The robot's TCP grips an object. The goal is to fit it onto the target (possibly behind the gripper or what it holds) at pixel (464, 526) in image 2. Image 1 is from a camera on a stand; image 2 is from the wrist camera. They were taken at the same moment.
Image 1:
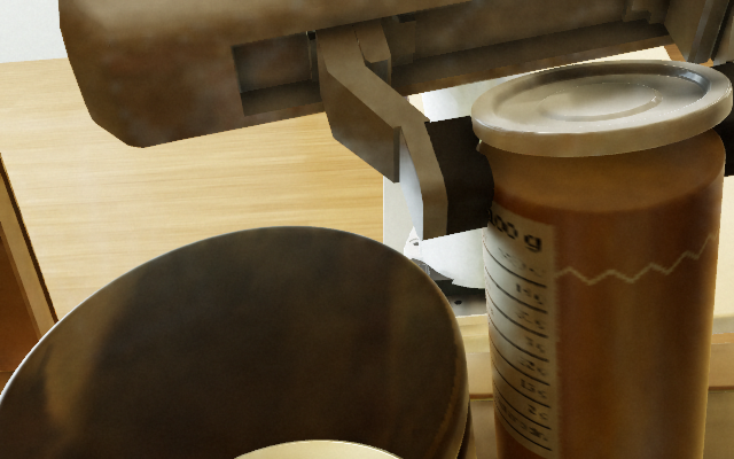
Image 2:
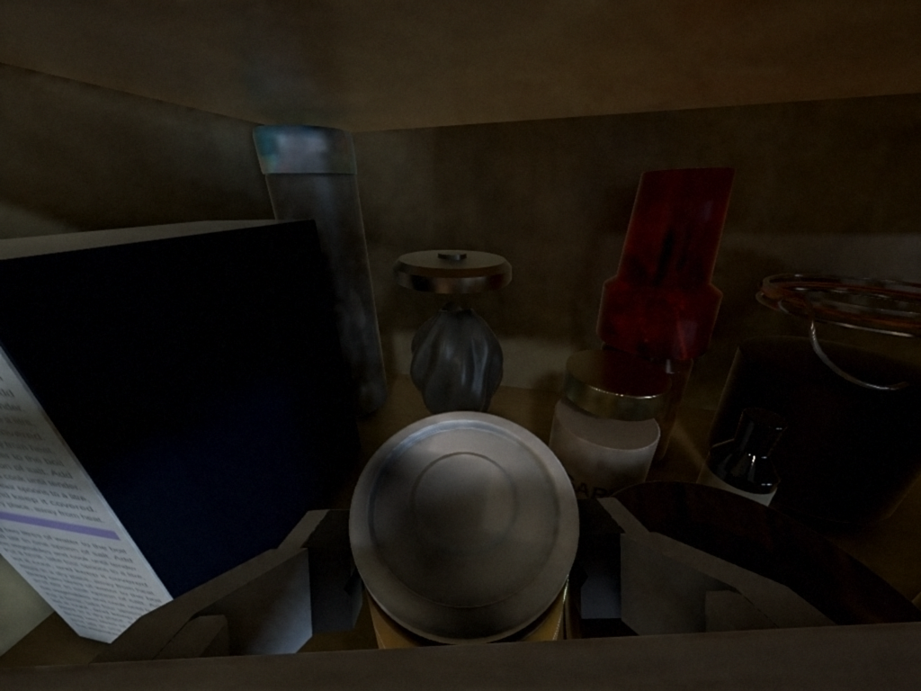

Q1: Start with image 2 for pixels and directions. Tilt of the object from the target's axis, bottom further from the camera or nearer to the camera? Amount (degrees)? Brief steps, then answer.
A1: If it were straight, the object would be seen about 40° from end-on
It's seen about 29° from end-on
Its top leans 40 - 29 = 11° nearer to the camera, so its bottom points further from the camera
=> Further, 11°
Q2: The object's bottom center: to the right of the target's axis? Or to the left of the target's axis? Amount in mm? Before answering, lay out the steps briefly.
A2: Bottom at (463, 503), target at (464, 526)
Gap along the axis ≈ 7.4 mm
Pushed straight on, it lands at (464, 525)
Its miss has a component of 0.7 px to the left
Scale that way ≈ 4.21 px/mm
Offset = 0.7 / 4.21 = 0.2 mm
=> Left, 0.2 mm
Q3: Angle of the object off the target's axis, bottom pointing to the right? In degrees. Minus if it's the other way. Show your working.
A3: Bottom at (463, 503)
10 mm back along its center line: (463, 478)
If it were straight, that would be at (463, 470)
The difference has a component of 0.2 px to the right
At about 4.69 px/mm, that's 0.2 / 4.69 = 0.0 mm
Its top leans asin(0.0 / 10) = 0° that way
=> 0
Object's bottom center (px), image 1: (599, 114)
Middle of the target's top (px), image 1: (598, 147)
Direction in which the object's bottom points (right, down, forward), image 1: [0.15, 0.92, 0.37]
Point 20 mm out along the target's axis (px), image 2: (463, 462)
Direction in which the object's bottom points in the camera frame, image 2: [0.01, 0.81, 0.58]
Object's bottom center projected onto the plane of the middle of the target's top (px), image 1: (599, 148)
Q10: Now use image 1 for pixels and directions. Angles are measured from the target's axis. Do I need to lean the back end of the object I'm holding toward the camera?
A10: Yes.
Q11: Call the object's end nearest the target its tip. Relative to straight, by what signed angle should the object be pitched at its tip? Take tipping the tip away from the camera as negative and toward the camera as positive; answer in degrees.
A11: -10°
